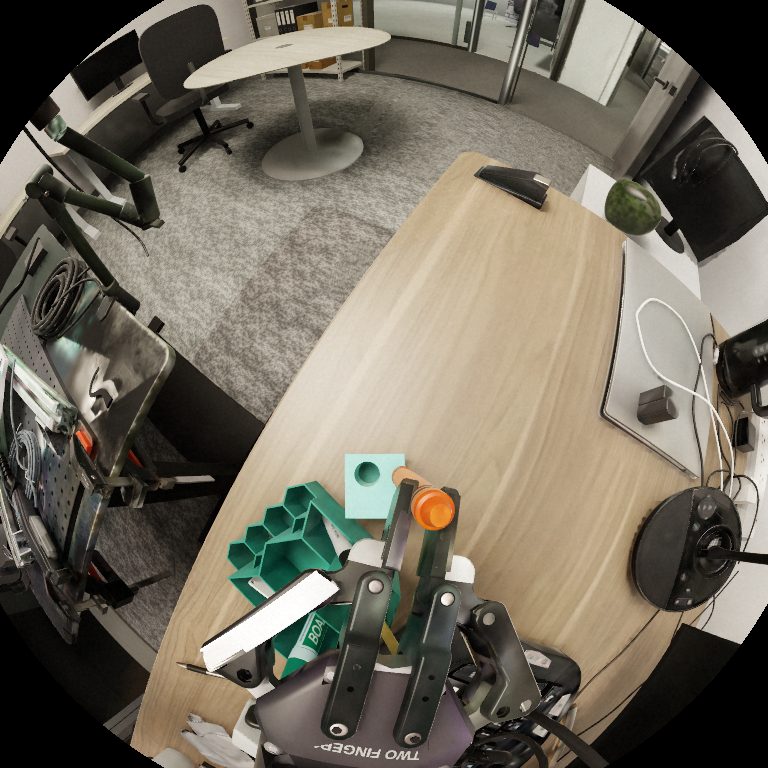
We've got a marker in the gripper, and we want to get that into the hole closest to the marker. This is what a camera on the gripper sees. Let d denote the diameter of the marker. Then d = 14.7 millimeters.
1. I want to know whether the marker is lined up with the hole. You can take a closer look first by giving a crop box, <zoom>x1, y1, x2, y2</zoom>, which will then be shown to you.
<zoom>340, 420, 480, 560</zoom>
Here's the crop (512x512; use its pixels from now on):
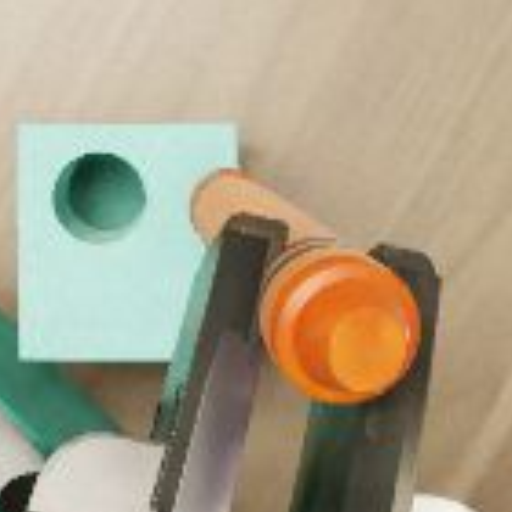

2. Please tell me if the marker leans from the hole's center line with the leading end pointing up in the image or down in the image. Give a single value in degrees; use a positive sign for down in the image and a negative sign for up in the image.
-4

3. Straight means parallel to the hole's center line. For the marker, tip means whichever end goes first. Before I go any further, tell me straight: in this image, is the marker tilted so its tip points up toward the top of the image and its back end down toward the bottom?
Yes

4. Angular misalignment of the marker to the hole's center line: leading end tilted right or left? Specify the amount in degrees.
Left, 3°

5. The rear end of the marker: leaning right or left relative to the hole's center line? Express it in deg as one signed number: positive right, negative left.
3

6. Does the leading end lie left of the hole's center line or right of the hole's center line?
Right

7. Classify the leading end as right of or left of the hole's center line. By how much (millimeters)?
Right, 24.9 mm

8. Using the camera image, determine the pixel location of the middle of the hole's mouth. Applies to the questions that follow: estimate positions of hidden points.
(99, 198)

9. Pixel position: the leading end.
(225, 204)

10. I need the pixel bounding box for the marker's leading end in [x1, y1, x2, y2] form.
[188, 167, 263, 241]

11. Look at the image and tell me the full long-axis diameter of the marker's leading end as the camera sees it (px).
76 px

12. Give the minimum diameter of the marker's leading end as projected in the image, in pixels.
73 px

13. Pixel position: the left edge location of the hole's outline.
(51, 197)

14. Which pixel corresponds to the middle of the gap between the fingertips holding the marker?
(311, 256)

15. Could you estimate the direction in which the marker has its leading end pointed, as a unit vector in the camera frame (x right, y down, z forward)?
[-0.05, 0.18, 0.98]

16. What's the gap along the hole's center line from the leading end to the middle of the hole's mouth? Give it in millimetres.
Unclear when looking along the axis: about 0 to 18 mm. A look from the side would settle it.

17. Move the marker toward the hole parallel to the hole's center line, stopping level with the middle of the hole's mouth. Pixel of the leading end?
(221, 201)
